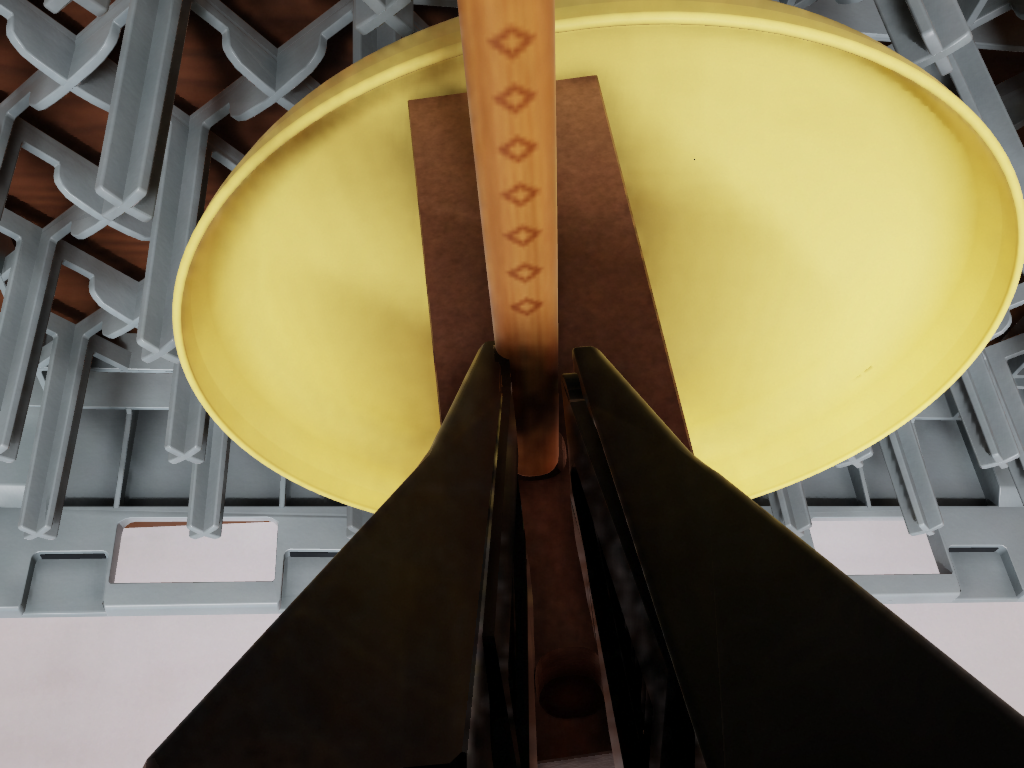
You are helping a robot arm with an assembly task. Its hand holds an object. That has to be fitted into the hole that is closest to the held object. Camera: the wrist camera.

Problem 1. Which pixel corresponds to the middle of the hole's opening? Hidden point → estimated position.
(534, 452)
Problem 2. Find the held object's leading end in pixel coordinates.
(533, 457)
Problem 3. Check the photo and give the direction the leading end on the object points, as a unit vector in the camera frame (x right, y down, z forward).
[0.05, 0.54, 0.84]
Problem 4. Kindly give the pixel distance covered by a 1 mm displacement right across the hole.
6.9
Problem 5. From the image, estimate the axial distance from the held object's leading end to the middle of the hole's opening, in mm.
3.1 mm
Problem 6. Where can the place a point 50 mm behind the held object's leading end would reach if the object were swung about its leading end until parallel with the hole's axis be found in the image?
(511, 217)
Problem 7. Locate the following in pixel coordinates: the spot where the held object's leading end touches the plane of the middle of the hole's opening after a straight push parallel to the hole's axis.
(534, 467)
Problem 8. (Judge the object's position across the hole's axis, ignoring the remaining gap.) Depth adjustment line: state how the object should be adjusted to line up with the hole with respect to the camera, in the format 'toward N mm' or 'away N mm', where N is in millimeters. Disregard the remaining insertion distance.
away 2.5 mm
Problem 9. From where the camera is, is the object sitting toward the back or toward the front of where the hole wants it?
front
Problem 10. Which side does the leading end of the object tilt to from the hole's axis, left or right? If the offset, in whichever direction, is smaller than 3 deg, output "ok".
ok
